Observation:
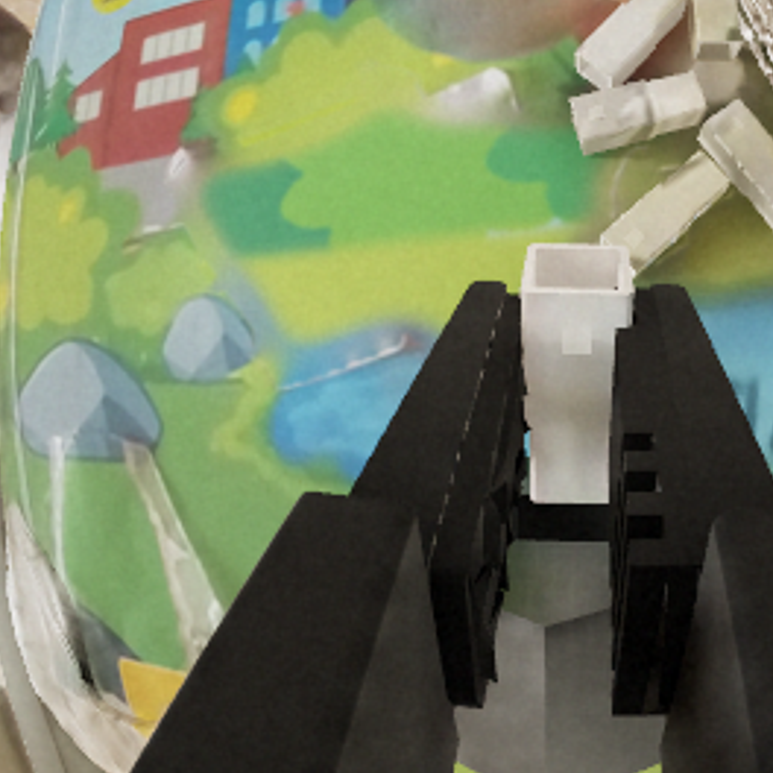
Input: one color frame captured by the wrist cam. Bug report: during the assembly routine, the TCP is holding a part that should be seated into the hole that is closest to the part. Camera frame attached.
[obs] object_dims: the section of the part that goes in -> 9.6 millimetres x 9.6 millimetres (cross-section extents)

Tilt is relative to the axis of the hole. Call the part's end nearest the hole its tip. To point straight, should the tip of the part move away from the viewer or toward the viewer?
toward
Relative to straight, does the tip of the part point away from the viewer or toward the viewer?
away
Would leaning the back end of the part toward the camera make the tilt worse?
Yes
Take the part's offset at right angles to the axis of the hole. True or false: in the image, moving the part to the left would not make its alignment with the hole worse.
True
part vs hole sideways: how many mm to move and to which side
1.5 mm, left
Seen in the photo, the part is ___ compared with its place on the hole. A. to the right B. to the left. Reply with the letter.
A
